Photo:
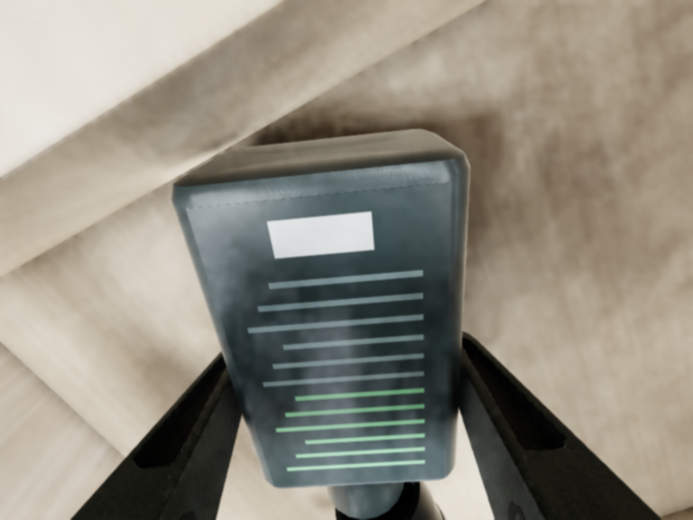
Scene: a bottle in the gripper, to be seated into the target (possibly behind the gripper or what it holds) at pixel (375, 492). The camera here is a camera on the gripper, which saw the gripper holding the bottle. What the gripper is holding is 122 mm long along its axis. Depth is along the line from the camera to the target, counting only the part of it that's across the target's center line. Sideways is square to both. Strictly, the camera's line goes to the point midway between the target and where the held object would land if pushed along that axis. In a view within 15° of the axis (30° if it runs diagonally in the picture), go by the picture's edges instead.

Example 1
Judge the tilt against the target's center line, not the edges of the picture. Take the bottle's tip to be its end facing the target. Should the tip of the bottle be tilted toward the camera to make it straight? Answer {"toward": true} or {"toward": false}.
{"toward": true}

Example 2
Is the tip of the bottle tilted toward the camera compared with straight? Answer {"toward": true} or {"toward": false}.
{"toward": false}

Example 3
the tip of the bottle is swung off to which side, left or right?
left

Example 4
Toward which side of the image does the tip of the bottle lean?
Left

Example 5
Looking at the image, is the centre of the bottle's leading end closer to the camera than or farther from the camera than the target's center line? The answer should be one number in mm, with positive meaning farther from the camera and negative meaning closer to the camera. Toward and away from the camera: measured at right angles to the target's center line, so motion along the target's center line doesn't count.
1.8

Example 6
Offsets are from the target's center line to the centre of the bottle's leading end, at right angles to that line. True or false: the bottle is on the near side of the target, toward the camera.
False
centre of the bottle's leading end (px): x=363, y=475
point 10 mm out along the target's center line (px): x=364, y=476
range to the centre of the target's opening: 16.6 cm
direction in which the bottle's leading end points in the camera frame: [0.10, 0.89, 0.45]
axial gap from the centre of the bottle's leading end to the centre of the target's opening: 8.6 mm
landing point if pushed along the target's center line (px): x=373, y=488
